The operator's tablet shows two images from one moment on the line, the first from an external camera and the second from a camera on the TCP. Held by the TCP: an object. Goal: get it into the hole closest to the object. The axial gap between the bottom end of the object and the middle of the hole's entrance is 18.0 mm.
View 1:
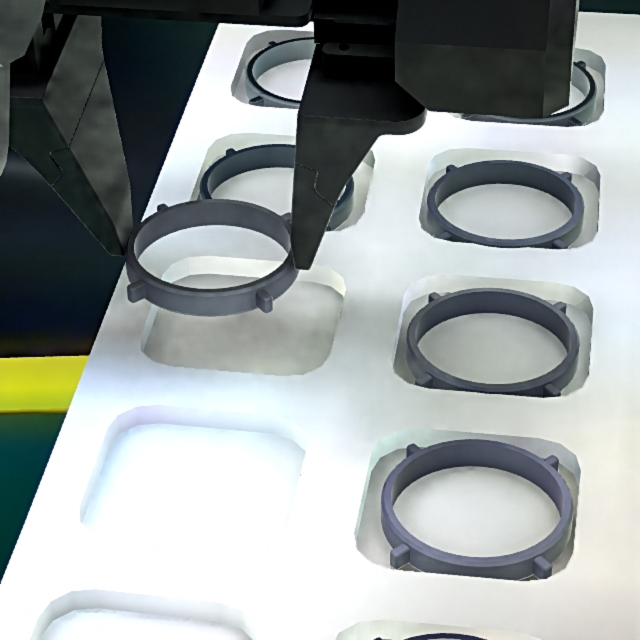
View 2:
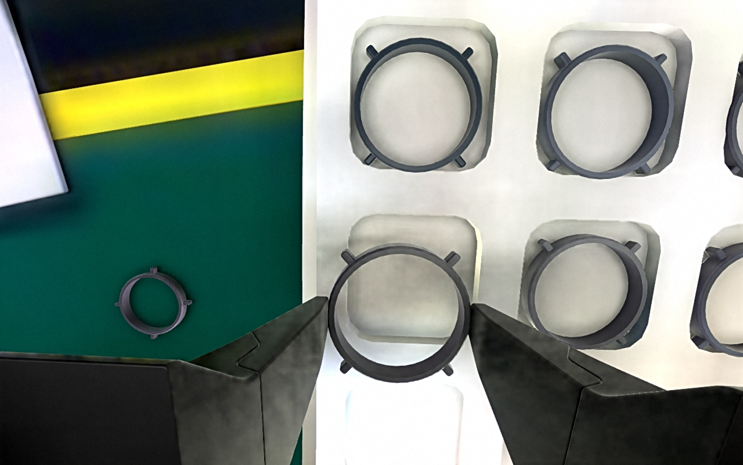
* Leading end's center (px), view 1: (213, 267)
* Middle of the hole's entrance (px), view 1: (244, 313)
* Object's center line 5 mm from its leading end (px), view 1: (212, 251)
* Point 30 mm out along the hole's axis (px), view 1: (241, 222)
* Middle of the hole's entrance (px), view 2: (412, 280)
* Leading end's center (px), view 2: (397, 309)
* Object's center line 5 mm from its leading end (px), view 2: (398, 314)
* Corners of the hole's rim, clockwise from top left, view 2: (347, 211), (485, 216), (474, 346), (344, 341)
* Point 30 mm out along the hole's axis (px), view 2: (423, 309)
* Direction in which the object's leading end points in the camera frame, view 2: [0.00, -0.14, 0.99]
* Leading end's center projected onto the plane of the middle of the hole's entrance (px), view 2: (394, 291)
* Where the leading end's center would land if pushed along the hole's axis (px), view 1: (215, 321)
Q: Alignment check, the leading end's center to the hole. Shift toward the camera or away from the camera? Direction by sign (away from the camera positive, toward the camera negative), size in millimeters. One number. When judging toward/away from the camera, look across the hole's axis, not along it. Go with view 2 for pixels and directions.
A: -2.4
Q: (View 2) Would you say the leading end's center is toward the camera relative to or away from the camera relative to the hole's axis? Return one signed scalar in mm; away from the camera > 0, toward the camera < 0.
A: +2.4
